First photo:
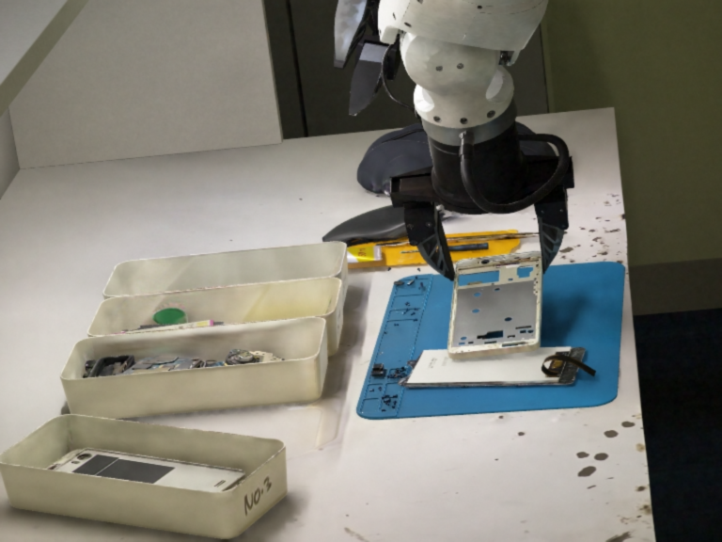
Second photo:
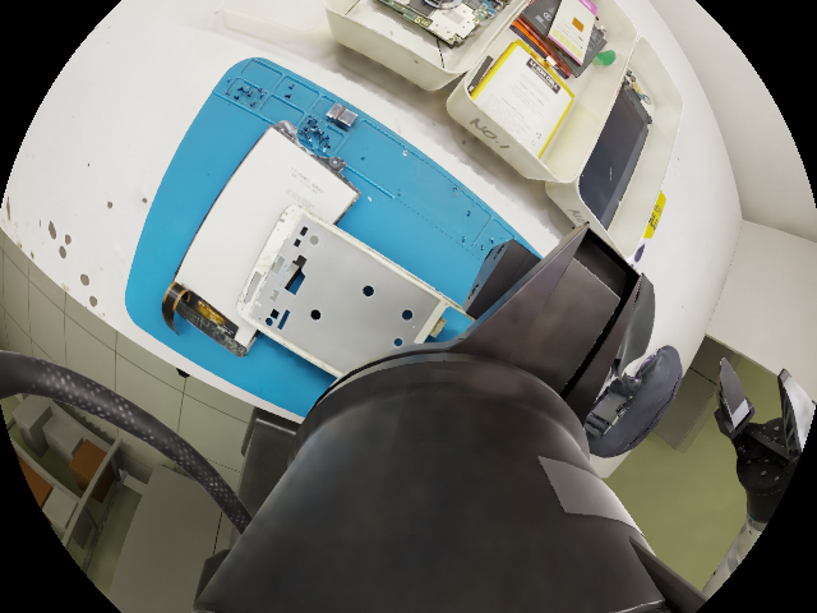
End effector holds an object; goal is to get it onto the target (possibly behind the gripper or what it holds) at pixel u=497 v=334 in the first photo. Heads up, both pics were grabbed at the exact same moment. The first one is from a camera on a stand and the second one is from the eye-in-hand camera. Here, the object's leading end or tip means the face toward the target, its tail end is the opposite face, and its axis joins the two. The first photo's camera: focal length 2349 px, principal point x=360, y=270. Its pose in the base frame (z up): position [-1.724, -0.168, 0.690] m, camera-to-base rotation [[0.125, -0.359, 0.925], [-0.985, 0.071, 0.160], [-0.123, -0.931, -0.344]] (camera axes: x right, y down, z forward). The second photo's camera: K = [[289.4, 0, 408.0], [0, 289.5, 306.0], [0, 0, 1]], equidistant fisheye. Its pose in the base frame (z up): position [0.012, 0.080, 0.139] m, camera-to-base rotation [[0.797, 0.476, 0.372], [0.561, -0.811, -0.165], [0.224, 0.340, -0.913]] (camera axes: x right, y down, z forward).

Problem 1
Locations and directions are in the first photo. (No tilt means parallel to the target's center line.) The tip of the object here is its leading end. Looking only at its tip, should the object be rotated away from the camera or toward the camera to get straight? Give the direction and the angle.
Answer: Toward the camera, 10°
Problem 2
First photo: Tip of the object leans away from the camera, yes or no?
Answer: Yes
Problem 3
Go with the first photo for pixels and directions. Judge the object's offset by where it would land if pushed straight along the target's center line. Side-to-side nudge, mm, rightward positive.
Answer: -2.2 mm
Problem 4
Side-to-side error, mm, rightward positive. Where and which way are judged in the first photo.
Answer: 2.2 mm
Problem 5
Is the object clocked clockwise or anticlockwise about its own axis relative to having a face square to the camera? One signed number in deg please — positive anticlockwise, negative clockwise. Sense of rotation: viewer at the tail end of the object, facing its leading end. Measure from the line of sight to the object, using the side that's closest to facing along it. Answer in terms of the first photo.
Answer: -7
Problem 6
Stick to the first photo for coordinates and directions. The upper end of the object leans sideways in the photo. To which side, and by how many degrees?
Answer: Left, 3°
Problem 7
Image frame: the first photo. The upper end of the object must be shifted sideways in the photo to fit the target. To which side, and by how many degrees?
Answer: Right, 3°
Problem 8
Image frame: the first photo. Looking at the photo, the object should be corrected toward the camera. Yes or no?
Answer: Yes
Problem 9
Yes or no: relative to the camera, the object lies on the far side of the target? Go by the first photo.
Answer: Yes
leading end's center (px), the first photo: x=497, y=306
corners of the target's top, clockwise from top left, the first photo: x=396, y=276, x=625, y=259, x=617, y=403, x=351, y=420
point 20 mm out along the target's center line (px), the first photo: x=495, y=312
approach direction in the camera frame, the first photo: [0.12, 0.93, 0.34]
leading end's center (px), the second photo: x=367, y=323
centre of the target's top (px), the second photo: x=351, y=301
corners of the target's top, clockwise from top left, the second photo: x=244, y=48, x=575, y=291, x=438, y=462, x=120, y=315
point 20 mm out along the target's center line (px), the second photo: x=353, y=312
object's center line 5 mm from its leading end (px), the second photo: x=367, y=325
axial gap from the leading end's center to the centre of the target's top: 20.7 mm
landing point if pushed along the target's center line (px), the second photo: x=364, y=310
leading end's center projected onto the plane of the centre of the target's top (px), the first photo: x=499, y=329
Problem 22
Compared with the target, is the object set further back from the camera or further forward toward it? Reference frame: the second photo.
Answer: Further back
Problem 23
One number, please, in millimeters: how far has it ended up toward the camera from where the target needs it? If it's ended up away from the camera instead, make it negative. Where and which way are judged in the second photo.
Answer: -7.7 mm
